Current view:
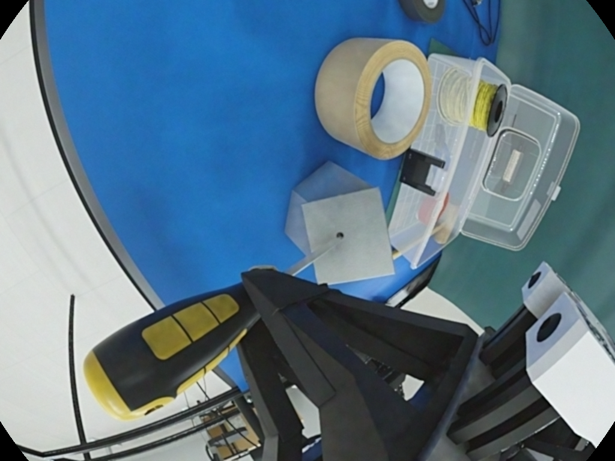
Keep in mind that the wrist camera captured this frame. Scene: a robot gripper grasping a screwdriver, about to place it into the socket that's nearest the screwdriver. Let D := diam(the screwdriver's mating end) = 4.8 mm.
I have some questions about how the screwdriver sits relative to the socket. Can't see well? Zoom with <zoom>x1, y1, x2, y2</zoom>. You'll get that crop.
<zoom>300, 190, 400, 290</zoom>
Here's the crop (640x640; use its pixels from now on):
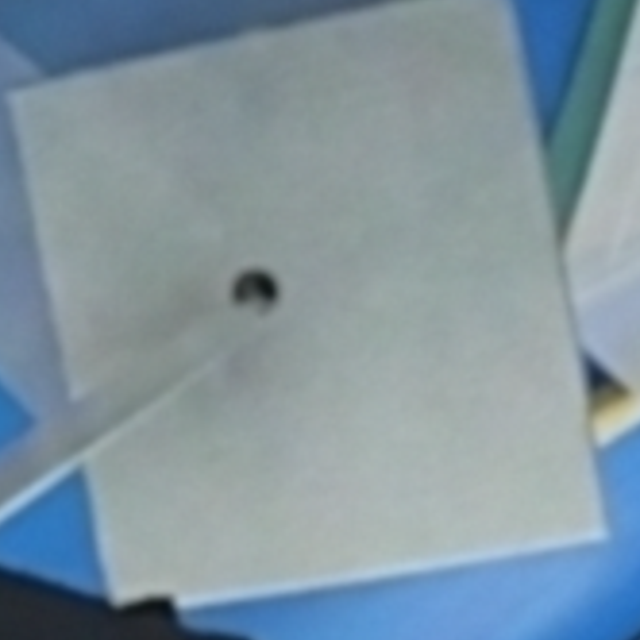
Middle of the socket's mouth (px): (255, 292)
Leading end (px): (254, 308)
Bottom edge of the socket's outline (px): (254, 316)
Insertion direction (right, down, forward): [0.28, -0.07, 0.96]
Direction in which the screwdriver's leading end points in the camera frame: [0.50, -0.25, 0.83]
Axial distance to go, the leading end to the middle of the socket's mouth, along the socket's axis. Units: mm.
Unclear when looking along the axis: probably 2 to 22 mm. A look from the side would settle it.
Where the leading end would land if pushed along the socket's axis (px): (265, 301)
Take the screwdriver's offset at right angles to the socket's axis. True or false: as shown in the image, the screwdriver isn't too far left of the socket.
True
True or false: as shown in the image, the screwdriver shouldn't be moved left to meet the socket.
False
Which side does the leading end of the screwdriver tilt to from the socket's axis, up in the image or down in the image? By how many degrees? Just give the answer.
10.7° up
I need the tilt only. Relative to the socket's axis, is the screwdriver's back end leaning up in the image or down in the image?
Down
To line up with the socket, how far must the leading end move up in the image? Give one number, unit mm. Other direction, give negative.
1.1
